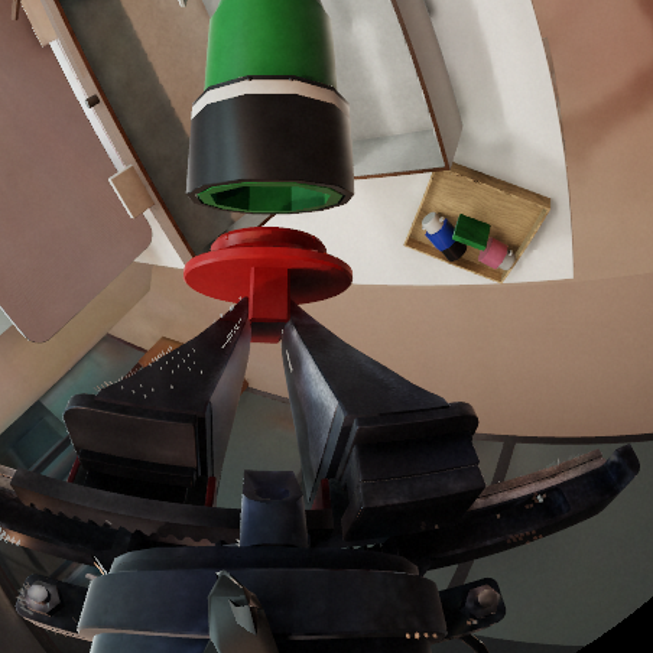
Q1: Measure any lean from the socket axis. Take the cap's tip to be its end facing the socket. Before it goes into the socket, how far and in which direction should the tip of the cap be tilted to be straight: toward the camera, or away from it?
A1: 16° toward the camera
